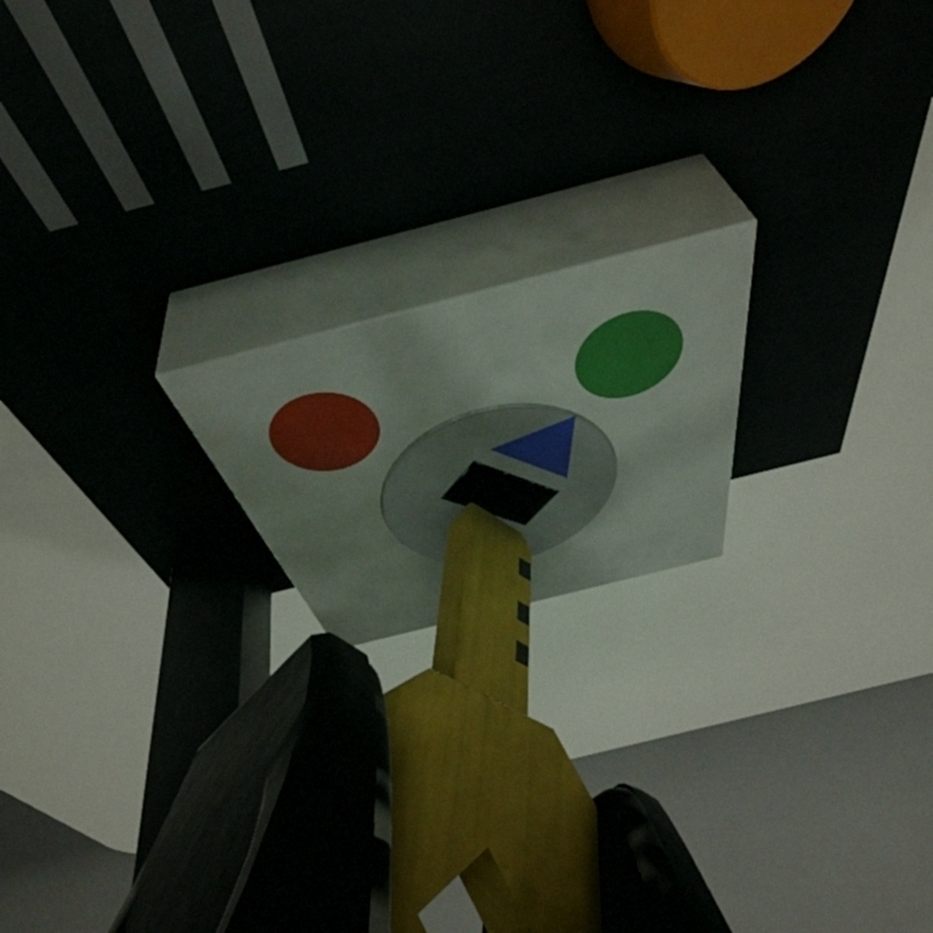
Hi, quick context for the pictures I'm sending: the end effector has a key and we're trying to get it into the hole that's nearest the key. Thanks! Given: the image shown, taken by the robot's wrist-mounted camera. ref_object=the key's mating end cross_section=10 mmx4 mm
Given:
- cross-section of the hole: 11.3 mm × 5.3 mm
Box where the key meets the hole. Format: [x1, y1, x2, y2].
[290, 340, 690, 740]
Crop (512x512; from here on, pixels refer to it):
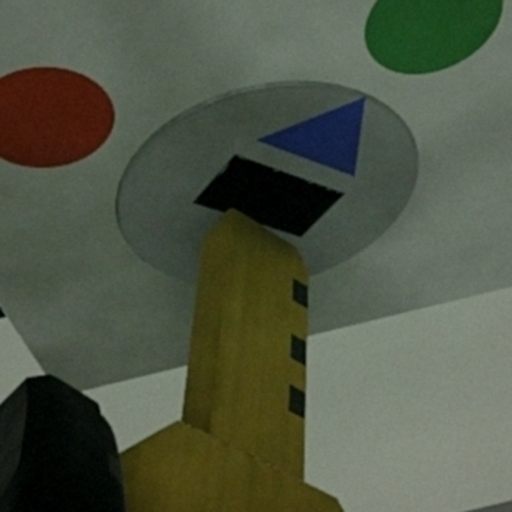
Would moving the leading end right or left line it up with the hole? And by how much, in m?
0.002 m right
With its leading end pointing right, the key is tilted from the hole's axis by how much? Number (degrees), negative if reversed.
13
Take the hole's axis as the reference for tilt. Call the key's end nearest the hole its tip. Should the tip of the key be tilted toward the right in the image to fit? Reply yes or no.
no
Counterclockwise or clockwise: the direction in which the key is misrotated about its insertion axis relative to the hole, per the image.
clockwise
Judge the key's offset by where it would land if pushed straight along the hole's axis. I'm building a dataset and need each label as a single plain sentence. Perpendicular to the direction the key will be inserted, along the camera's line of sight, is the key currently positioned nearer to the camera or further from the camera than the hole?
It is positioned nearer to the camera.
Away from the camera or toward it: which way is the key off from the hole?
toward
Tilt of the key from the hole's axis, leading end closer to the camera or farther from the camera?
Farther
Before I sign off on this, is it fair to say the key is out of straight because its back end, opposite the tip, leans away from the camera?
No
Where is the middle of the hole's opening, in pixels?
(269, 197)
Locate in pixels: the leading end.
(258, 231)
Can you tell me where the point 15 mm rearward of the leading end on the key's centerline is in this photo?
(248, 368)
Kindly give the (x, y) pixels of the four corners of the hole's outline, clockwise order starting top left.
(236, 160), (335, 195), (299, 231), (201, 200)
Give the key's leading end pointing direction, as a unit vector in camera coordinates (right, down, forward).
[0.08, -0.71, 0.70]
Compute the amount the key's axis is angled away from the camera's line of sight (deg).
50
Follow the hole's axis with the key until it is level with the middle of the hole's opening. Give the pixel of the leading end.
(249, 196)
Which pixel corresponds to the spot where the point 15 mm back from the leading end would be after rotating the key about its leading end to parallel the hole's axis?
(290, 369)
